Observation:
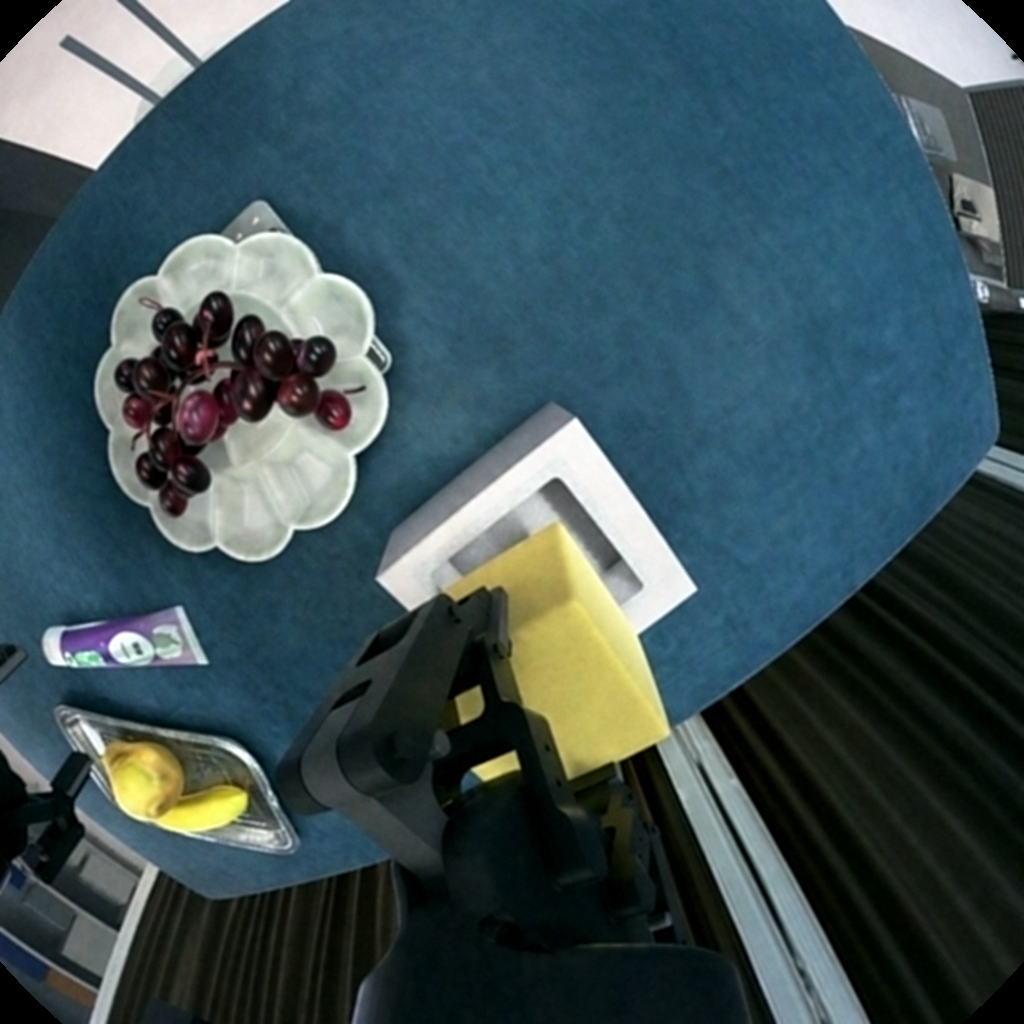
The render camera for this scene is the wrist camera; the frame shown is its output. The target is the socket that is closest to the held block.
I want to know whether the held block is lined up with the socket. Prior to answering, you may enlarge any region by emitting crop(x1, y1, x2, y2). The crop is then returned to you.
crop(300, 400, 750, 850)
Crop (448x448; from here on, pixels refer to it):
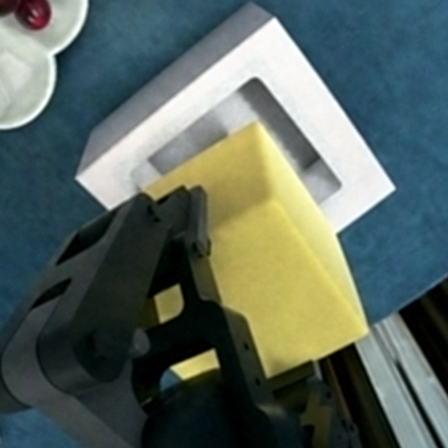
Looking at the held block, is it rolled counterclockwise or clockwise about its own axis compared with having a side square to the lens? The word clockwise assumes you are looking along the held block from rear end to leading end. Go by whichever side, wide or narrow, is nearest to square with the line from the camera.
counterclockwise
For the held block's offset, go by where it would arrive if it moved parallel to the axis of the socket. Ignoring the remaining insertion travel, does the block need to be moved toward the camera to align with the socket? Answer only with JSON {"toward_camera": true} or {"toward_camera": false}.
{"toward_camera": true}
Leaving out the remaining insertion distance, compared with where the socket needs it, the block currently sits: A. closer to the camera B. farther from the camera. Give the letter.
B
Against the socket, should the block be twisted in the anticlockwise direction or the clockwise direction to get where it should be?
anticlockwise
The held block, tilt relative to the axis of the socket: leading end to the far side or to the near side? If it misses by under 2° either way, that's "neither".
far side
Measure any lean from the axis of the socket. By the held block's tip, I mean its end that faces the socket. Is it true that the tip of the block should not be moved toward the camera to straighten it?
No
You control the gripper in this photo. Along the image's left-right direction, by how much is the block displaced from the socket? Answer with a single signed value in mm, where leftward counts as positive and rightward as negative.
+7.5 mm
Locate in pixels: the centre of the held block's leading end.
(233, 216)
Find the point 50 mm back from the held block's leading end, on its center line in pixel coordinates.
(234, 285)
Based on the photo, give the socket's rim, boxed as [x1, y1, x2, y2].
[125, 72, 344, 270]
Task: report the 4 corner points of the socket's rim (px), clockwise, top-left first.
(125, 174), (255, 72), (344, 186), (226, 270)
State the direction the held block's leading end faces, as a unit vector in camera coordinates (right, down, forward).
[0.03, -0.31, 0.95]
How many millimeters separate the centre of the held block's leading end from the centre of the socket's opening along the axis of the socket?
10.4 mm
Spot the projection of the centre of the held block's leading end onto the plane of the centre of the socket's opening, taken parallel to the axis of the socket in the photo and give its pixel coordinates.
(230, 205)
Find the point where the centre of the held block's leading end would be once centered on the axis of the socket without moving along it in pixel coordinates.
(243, 192)
